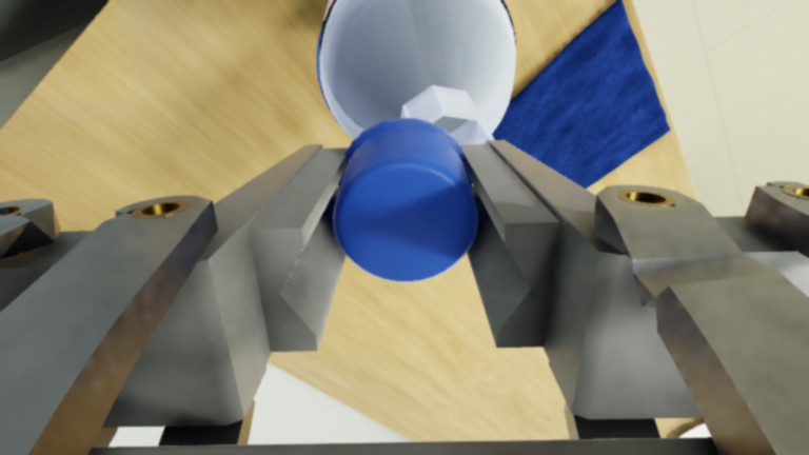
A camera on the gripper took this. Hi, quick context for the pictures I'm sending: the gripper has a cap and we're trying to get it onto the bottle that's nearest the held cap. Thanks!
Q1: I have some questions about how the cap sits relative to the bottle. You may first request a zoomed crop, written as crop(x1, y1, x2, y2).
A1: crop(260, 10, 600, 350)
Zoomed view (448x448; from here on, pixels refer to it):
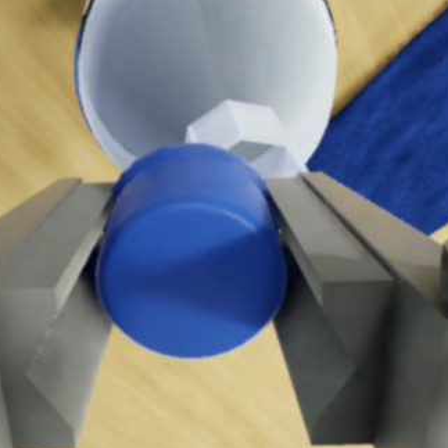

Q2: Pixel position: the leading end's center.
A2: [191, 228]

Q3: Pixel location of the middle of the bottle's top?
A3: [249, 193]

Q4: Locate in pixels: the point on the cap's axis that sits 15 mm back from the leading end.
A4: [191, 266]

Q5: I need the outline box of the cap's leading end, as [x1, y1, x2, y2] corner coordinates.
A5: [104, 143, 277, 301]

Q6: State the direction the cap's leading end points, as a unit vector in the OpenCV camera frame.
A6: [0.00, -0.52, 0.85]

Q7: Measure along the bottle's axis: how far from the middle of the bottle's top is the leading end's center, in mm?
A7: 14 mm

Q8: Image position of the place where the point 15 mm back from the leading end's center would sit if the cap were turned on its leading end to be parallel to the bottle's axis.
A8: [199, 274]

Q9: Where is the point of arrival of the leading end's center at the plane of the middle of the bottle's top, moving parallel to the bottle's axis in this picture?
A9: [184, 193]

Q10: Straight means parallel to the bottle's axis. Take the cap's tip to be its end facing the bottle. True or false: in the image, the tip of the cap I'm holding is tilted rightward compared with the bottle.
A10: True

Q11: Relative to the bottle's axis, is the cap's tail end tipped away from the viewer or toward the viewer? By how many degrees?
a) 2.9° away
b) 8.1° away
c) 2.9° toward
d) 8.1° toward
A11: d

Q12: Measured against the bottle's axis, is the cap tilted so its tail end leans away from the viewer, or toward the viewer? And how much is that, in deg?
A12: Toward, 8.1°

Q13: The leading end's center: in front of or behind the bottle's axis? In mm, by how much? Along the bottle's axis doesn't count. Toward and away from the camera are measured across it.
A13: In front, 4 mm

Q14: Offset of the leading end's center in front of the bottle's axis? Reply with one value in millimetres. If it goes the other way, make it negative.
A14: 4
